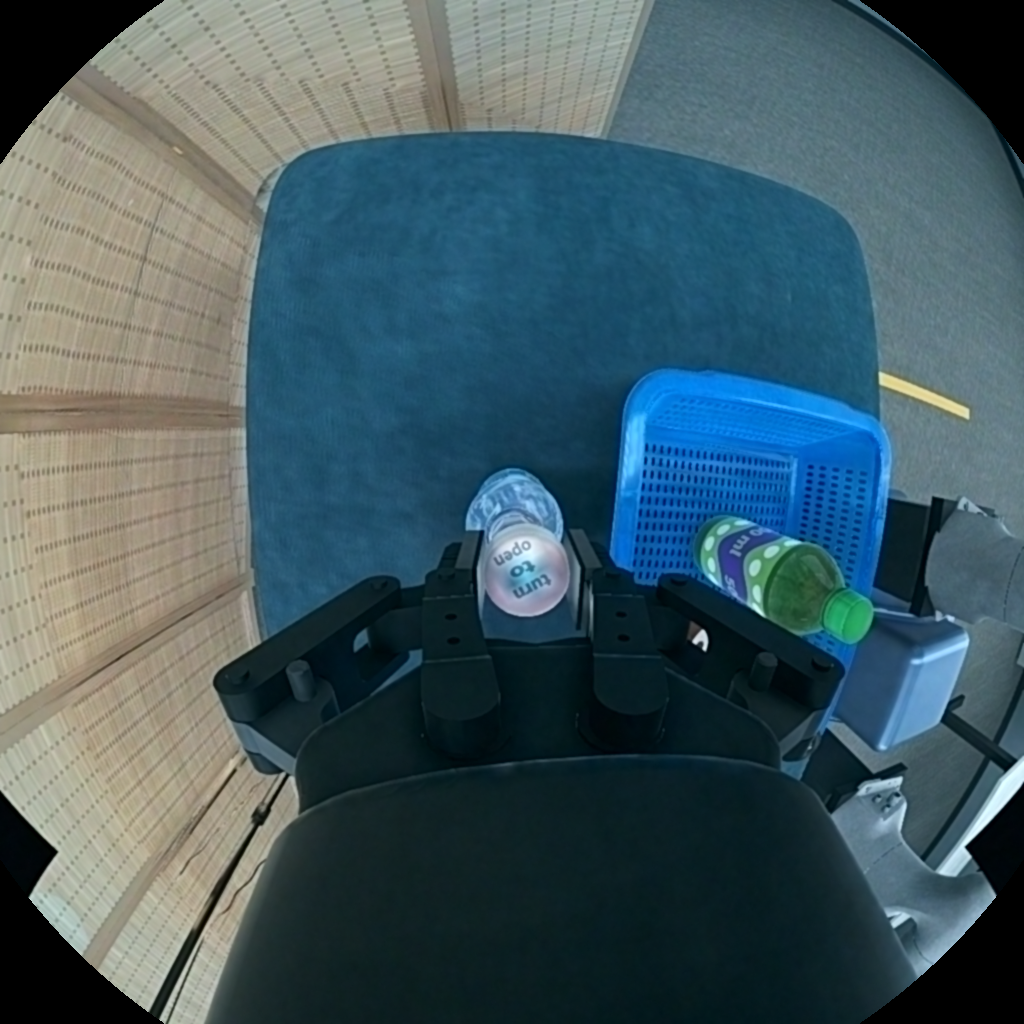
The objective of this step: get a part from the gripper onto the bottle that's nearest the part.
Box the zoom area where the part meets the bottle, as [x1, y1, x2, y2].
[410, 440, 600, 630]
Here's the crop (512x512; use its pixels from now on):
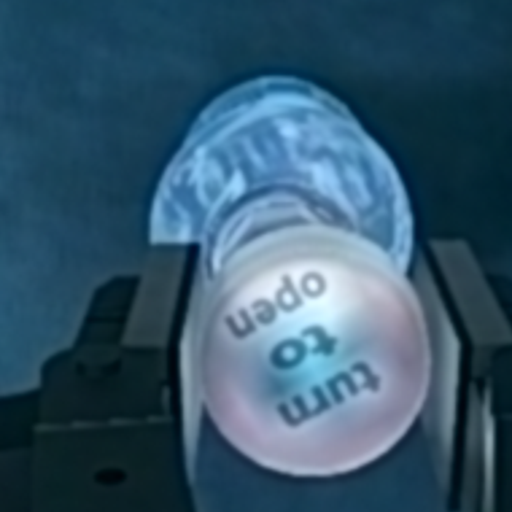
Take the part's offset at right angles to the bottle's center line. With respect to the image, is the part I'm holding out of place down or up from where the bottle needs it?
up
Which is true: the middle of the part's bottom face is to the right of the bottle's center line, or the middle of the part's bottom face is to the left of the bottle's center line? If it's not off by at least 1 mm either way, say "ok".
Right
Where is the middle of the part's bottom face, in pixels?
(309,335)
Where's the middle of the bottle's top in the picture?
(284,278)
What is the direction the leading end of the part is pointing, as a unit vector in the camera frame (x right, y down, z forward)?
[-0.01, -0.13, 0.99]
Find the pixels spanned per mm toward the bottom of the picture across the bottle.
5.0
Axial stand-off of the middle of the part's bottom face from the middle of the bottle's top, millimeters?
Unclear when looking along the axis: about 52 to 75 mm. A side view would settle it.
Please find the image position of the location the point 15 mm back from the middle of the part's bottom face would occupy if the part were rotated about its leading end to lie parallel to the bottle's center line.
(314,368)
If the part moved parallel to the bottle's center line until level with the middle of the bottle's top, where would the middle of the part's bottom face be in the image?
(296,241)
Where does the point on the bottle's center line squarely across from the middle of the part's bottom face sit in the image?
(293,386)
